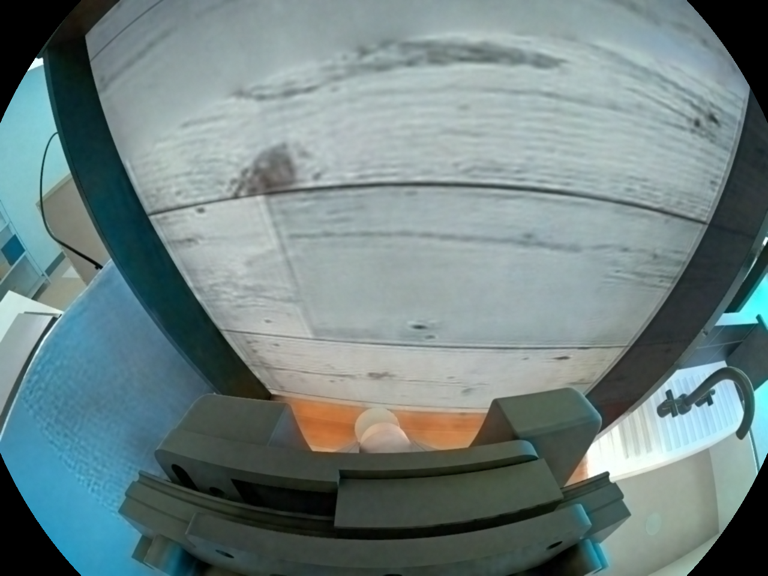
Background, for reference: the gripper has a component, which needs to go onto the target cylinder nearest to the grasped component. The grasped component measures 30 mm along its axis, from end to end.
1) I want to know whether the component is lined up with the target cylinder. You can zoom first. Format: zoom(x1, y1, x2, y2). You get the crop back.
zoom(290, 360, 440, 510)
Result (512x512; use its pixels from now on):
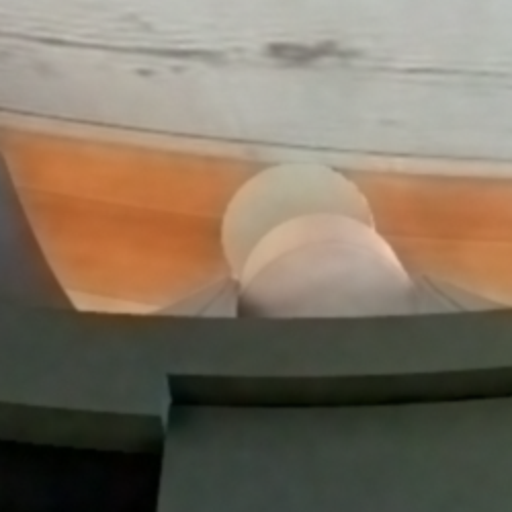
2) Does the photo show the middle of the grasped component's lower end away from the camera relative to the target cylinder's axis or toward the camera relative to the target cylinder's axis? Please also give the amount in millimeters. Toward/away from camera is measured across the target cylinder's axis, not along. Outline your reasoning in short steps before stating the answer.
Bottom at (322, 289), target cylinder at (296, 230)
Gap along the axis ≈ 9.3 mm
Pushed straight on, it lands at (326, 301)
Its miss has a component of 77.3 px toward the camera
Scale that way ≈ 4.88 px/mm
Offset = 77.3 / 4.88 = 15.8 mm
Final answer: Toward, 15.8 mm
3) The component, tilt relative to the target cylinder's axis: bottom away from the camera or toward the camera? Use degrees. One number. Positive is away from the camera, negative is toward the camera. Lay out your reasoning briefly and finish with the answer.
Bottom at (322, 289)
10 mm back along its center line: (324, 302)
If it were straight, that would be at (317, 276)
The difference has a component of 25.6 px toward the camera
At about 5.51 px/mm, that's 25.6 / 5.51 = 4.6 mm
Its top leans asin(4.6 / 10) = 27° that way, so its bottom points away from the camera
Final answer: 27
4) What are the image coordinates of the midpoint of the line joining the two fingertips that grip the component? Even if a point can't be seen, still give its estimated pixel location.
(319, 297)
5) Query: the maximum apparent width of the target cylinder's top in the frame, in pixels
153 px
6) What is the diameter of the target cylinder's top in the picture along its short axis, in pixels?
140 px
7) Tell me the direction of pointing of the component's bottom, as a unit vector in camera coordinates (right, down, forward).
[-0.04, 0.31, 0.95]
